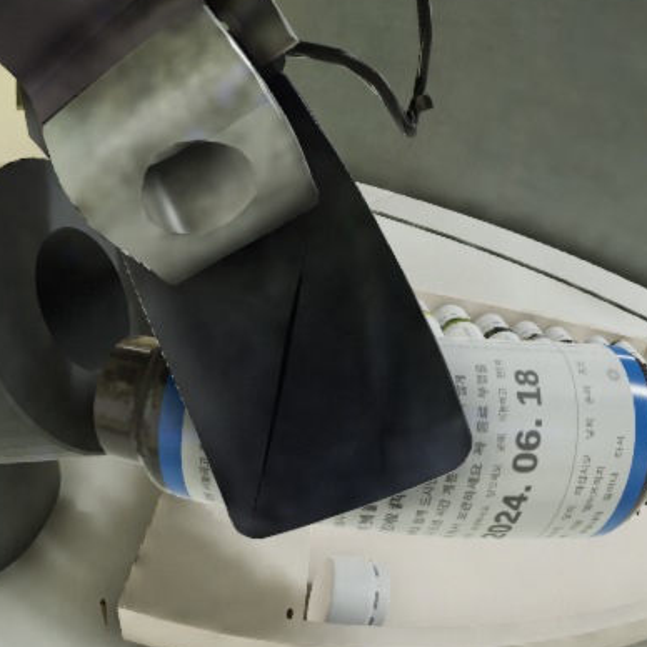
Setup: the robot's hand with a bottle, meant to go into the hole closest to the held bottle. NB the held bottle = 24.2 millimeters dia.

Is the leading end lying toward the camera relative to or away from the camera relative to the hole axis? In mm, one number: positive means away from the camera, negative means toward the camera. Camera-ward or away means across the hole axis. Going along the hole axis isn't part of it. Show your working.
Leading end at (130, 397), hole at (88, 298)
Gap along the axis ≈ 7.3 mm
Pushed straight in, it lands at (91, 404)
Its miss has a component of 25.3 px toward the camera
Scale that way ≈ 3.64 px/mm
Offset = 25.3 / 3.64 = 7.0 mm
Final answer: -7.0

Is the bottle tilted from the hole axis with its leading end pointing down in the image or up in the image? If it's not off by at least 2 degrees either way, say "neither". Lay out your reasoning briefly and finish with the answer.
Leading end at (130, 397)
50 mm back along its center line: (497, 439)
If it were straight, that would be at (491, 305)
The difference has a component of 127.1 px down in the image
At about 7.99 px/mm, that's 127.1 / 7.99 = 15.9 mm
Its rear end leans asin(15.9 / 50) = 19° that way, so its leading end points up in the image
Final answer: Up

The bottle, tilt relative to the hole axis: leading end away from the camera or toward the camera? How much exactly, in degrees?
Away, 2 degrees
